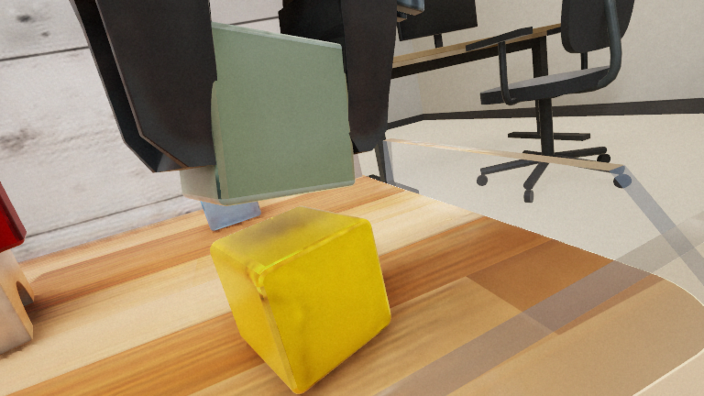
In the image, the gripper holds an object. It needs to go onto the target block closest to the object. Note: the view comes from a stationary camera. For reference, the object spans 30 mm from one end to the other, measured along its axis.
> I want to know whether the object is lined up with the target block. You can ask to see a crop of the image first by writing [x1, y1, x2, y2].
[30, 0, 390, 360]
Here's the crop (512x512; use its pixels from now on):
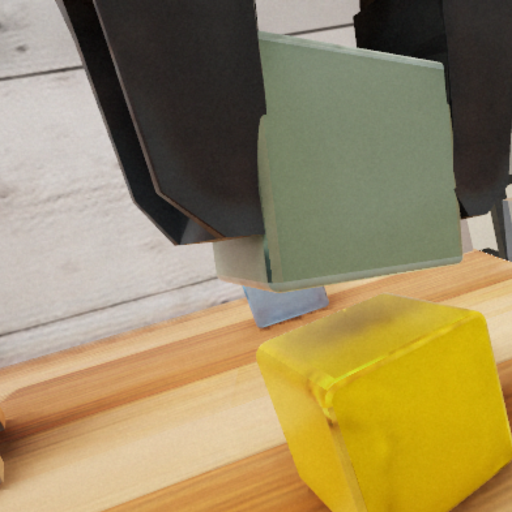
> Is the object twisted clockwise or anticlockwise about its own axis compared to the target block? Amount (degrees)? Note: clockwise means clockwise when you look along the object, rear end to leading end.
0°
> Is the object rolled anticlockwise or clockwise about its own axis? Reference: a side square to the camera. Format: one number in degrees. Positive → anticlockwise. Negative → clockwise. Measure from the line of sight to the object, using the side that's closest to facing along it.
+24
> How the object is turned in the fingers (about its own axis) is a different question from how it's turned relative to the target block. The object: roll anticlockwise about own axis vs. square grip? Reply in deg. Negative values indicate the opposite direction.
-1
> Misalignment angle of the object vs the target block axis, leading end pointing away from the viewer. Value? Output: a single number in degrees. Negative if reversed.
-7
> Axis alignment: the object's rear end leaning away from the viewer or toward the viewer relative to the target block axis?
away
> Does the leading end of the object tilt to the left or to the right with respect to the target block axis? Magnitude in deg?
10° left
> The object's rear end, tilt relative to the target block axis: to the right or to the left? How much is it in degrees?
10° right
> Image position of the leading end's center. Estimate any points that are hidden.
[337, 275]
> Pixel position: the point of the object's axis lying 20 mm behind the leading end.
[323, 146]
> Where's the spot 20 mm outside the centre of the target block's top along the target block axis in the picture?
[328, 209]
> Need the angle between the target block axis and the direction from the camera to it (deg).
72
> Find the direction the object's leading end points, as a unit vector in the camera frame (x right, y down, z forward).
[0.07, 0.99, 0.12]
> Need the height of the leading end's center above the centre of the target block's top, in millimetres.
9.7
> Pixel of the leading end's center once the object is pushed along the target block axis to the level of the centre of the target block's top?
[353, 330]
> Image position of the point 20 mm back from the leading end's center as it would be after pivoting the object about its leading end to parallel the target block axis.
[298, 147]
